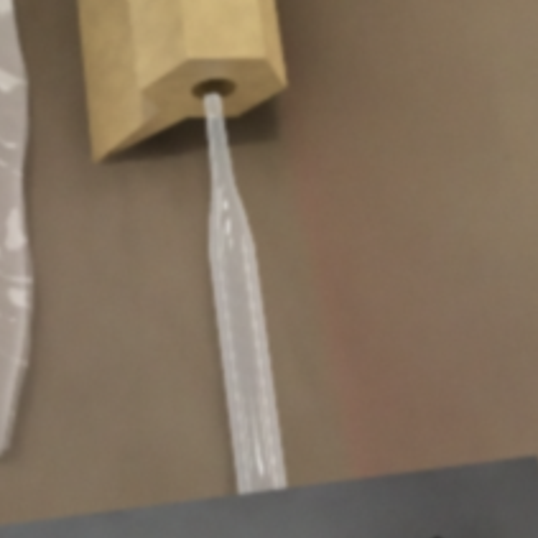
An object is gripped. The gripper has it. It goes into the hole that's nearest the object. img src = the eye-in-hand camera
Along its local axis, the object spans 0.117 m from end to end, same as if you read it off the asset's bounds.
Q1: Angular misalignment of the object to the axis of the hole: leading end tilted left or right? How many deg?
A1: 0°

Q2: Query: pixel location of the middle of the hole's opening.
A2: (213, 89)

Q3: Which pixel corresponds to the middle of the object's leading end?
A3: (212, 97)

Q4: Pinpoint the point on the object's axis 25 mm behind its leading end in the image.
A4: (230, 241)

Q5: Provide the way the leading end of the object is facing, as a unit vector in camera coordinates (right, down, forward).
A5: [-0.12, -0.95, 0.28]

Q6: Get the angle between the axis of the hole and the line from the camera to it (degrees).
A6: 64

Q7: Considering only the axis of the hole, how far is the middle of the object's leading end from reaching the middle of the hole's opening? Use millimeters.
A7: 1.4 mm

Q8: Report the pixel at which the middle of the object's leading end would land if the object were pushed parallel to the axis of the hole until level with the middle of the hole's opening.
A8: (211, 89)
